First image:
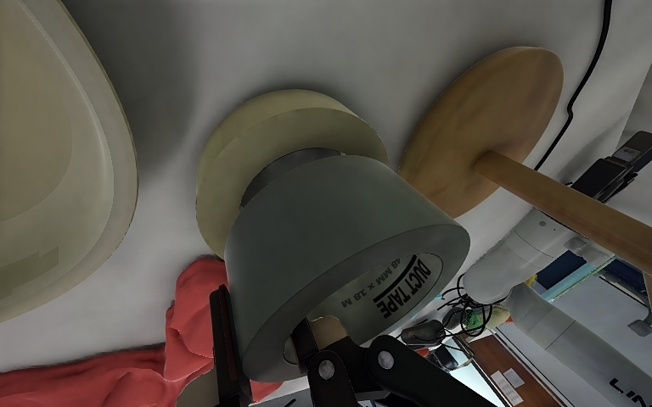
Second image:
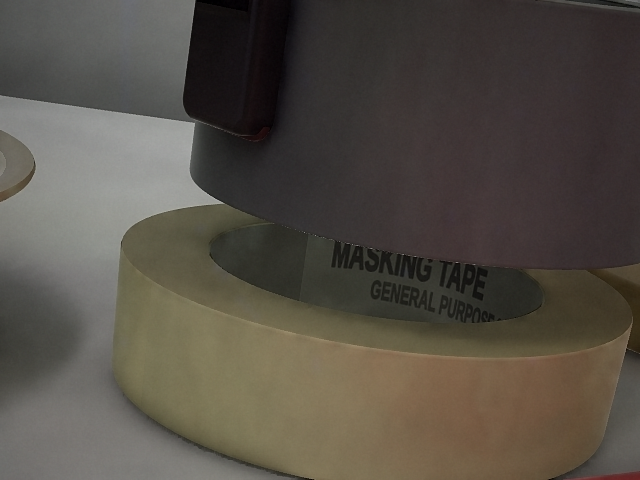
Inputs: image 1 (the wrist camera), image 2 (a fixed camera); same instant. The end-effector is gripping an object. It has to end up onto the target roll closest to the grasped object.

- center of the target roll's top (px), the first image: (307, 208)
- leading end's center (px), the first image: (323, 237)
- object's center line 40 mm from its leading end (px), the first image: (360, 301)
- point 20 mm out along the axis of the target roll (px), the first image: (320, 231)
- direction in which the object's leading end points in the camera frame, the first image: [-0.41, -0.60, 0.68]
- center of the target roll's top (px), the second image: (376, 264)
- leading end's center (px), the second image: (426, 199)
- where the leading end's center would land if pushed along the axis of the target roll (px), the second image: (414, 275)
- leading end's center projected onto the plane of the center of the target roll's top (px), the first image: (312, 218)

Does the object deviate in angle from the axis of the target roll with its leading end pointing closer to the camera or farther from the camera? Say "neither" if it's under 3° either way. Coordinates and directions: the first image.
neither

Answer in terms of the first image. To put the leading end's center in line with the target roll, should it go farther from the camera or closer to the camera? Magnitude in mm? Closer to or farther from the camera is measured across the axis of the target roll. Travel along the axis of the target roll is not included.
closer, 9.8 mm

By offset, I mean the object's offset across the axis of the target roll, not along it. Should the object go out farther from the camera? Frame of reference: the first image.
No
